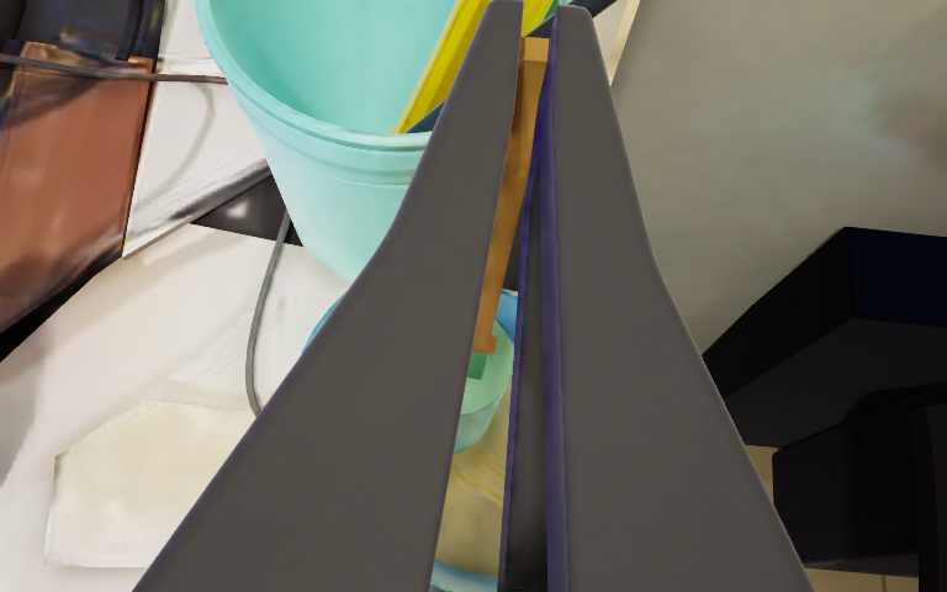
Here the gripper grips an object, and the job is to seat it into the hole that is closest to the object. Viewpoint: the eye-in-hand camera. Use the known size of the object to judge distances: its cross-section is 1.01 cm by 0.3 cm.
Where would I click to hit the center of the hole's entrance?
(455, 358)
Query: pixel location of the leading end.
(474, 346)
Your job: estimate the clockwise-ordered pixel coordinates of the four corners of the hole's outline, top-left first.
(428, 336), (489, 349), (482, 380), (421, 366)
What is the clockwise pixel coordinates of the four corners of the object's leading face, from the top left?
(453, 338), (496, 341), (495, 354), (452, 351)
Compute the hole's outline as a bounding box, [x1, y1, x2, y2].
[421, 336, 489, 380]
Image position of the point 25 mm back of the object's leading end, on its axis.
(480, 311)
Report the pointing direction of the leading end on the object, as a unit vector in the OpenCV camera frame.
[-0.05, 0.34, 0.94]
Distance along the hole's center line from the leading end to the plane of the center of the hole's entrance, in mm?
6.2 mm
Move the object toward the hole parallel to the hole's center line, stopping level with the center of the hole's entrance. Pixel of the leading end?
(472, 353)
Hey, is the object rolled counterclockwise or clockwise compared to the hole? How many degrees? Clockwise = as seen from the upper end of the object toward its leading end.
9° counterclockwise
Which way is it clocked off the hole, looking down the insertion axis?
Counterclockwise
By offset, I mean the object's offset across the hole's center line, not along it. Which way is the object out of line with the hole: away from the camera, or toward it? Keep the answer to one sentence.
It is out of line away from the camera.
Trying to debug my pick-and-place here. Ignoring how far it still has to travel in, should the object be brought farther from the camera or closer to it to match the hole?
Closer
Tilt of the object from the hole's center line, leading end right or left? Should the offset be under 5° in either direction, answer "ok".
ok
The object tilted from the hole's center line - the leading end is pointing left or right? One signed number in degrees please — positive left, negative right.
-1
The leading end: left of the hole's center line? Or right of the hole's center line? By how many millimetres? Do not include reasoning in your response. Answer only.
3.7 mm right
